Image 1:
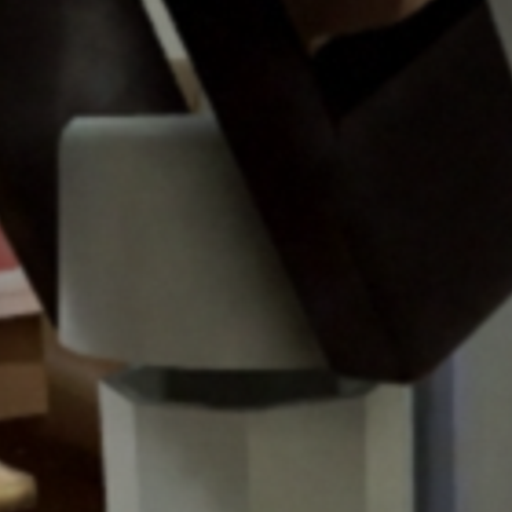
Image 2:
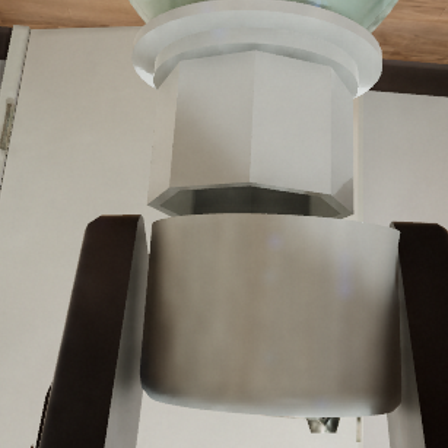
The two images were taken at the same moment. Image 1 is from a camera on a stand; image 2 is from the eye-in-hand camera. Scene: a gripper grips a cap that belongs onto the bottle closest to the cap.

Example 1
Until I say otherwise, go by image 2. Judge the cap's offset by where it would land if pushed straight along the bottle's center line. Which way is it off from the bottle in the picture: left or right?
Right
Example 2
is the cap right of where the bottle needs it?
yes
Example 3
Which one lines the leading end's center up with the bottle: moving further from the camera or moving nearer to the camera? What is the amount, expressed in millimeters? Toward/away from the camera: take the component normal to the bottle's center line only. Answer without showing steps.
1.9 mm nearer
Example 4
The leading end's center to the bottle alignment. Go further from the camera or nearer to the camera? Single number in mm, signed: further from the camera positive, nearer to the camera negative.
-1.9
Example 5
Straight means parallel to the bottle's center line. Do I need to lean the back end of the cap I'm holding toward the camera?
Yes.
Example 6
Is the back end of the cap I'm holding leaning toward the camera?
No.
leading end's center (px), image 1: [235, 340]
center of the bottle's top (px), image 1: [246, 372]
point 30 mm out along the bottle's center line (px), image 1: [234, 1]
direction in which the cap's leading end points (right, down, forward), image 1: [0.02, 0.98, 0.19]
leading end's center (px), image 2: [276, 232]
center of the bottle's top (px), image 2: [250, 210]
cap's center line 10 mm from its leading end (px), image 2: [273, 318]
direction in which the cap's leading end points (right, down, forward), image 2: [0.05, -0.95, 0.29]
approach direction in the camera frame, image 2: [0.06, -0.93, 0.38]
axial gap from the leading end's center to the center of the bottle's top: 2.0 mm
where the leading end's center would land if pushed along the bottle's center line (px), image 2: [277, 215]
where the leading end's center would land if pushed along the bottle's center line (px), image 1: [235, 362]
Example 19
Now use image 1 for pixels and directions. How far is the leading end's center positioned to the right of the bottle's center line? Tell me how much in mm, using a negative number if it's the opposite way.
-0.9
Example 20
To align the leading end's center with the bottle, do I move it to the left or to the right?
right
